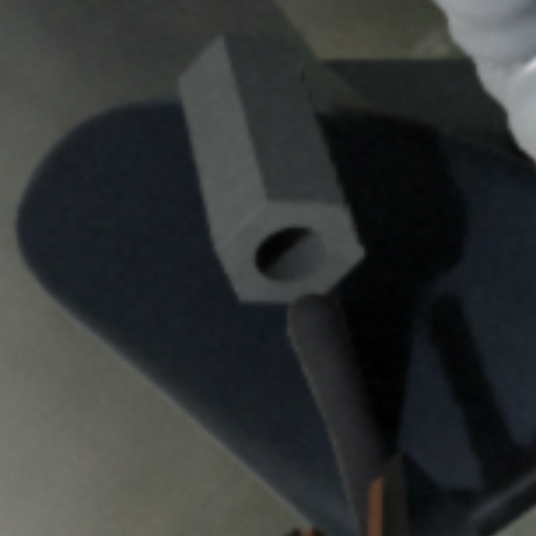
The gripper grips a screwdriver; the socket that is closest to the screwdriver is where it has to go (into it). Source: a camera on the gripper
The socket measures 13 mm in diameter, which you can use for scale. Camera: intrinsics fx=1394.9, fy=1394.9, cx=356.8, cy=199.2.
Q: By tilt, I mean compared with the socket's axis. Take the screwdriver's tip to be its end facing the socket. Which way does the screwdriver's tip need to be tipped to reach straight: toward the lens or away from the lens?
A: Away from the lens, by 7°.
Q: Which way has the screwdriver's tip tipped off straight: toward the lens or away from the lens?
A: Toward the lens, by 7°.
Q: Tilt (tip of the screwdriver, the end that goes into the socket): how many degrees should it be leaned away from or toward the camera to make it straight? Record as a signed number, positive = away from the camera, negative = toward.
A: 7°
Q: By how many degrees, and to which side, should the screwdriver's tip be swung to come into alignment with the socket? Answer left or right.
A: 4 degrees, right
